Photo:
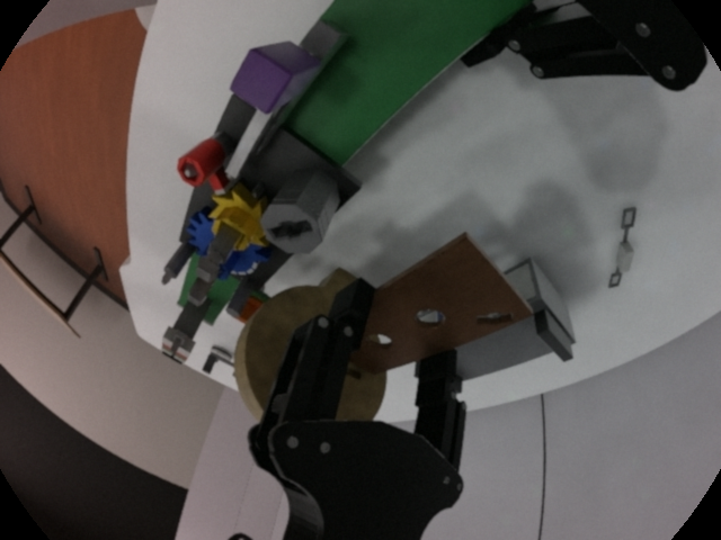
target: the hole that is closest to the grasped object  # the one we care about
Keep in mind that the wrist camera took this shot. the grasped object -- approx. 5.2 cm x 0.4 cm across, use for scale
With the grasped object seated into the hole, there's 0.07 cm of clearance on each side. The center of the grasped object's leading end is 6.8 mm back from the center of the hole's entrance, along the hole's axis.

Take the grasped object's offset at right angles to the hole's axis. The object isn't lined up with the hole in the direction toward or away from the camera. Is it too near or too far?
Too far
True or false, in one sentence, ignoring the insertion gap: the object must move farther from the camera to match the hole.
False, it must not move farther from the camera.
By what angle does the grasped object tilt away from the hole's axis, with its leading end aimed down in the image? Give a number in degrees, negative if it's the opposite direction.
+1.2
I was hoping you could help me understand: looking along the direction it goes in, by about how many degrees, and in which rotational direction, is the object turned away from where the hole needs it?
4.0° clockwise
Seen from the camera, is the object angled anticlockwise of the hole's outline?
No
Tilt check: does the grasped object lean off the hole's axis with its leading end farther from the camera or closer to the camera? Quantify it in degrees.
closer, 1.3°
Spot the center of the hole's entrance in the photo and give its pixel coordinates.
(326, 361)
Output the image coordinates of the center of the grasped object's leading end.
(342, 354)
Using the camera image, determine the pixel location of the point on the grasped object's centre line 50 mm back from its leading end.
(403, 328)
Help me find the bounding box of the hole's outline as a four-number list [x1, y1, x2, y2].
[286, 337, 361, 380]
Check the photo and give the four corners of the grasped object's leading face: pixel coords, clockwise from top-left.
(307, 330), (374, 370), (373, 375), (304, 335)
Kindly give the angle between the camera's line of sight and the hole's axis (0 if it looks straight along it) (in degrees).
34.0°
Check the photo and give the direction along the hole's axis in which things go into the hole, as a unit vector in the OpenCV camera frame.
[-0.61, 0.43, 0.66]
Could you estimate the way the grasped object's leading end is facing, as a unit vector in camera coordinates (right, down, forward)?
[-0.62, 0.45, 0.64]
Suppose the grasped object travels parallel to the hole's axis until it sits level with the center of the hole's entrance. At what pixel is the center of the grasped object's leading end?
(335, 357)
